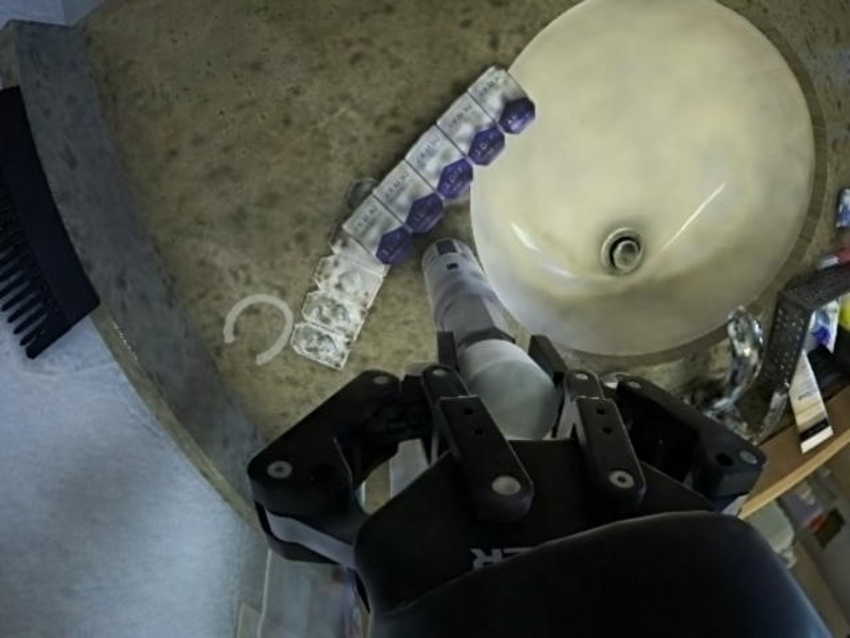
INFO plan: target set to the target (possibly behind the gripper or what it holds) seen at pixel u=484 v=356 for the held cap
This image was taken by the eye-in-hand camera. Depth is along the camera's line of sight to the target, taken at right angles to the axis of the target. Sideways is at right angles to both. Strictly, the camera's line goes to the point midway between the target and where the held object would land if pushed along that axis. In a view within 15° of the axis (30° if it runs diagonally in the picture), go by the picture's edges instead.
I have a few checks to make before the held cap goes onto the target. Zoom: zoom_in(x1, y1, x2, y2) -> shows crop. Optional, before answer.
zoom_in(390, 290, 600, 500)
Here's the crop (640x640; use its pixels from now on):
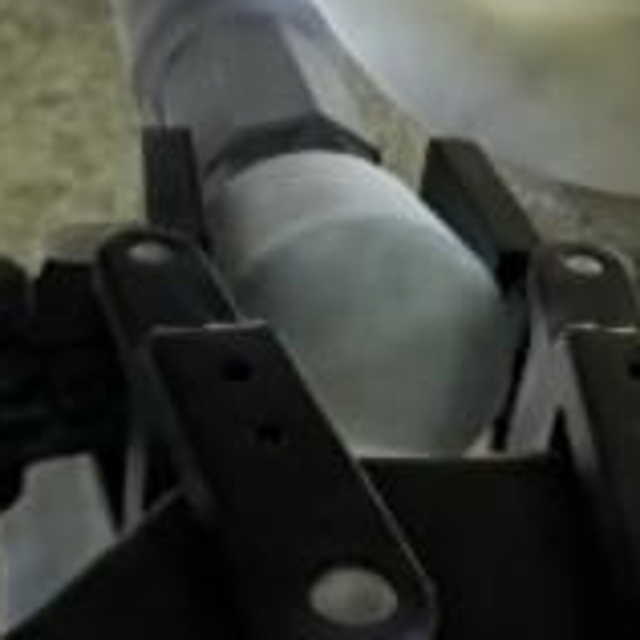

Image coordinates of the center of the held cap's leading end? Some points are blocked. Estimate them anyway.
(310, 272)

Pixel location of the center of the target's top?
(288, 202)

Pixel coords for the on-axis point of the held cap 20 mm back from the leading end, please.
(335, 319)

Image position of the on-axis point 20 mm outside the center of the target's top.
(320, 287)

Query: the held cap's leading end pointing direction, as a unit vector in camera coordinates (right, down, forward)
[0.01, -0.14, 0.99]

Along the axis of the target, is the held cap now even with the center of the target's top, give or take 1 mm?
no

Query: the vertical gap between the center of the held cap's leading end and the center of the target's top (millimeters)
13.8

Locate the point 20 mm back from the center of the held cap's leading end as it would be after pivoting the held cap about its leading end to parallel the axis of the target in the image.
(346, 369)

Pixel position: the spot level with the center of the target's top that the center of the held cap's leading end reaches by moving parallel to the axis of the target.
(289, 215)

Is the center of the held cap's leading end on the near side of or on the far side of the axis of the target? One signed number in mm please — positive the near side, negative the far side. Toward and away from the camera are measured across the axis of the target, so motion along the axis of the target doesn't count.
-2.2

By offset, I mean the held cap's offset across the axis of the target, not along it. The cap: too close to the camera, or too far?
Too far

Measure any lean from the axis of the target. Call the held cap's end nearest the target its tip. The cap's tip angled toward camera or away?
away

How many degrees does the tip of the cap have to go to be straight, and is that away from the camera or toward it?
21°, toward the camera
